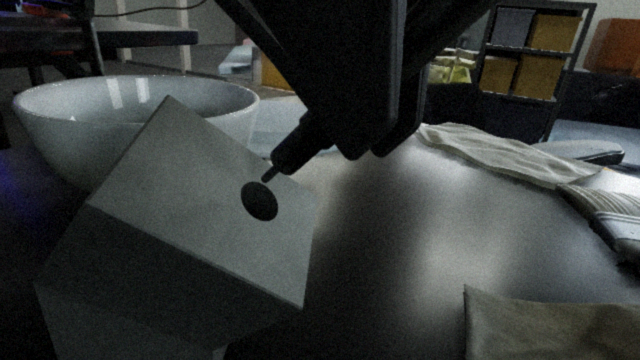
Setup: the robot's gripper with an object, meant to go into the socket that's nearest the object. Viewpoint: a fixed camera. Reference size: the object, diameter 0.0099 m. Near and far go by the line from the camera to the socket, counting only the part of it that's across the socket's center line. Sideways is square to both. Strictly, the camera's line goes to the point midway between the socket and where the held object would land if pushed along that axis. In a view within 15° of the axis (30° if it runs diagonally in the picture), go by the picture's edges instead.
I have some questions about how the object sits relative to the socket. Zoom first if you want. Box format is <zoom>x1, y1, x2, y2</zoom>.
<zoom>180, 100, 330, 250</zoom>
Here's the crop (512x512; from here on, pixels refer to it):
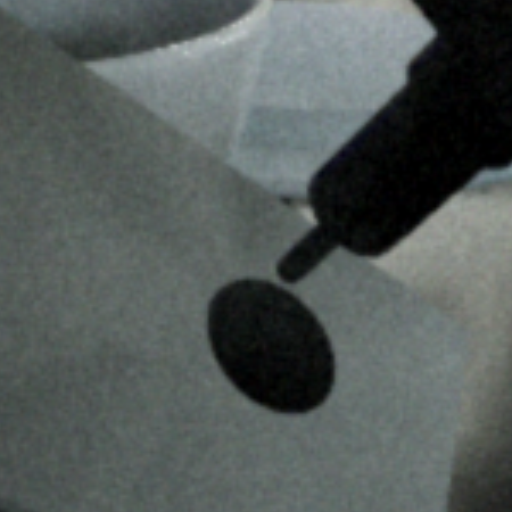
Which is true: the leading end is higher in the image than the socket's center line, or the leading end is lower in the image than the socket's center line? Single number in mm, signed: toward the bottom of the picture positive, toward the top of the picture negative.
-3.7
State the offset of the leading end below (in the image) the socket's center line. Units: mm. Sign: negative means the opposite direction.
-3.7
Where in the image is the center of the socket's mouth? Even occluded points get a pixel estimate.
(273, 344)
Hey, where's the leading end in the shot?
(283, 276)
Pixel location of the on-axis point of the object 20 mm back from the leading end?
(443, 127)
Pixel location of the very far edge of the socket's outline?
(311, 311)
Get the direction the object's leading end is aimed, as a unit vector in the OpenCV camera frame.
[-0.64, 0.52, 0.57]
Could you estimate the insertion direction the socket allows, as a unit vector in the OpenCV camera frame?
[-0.66, 0.49, 0.56]
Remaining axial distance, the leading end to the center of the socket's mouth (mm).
5.9 mm
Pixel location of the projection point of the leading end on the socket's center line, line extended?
(315, 310)
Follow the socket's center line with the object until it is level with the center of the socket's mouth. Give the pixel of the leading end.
(241, 312)
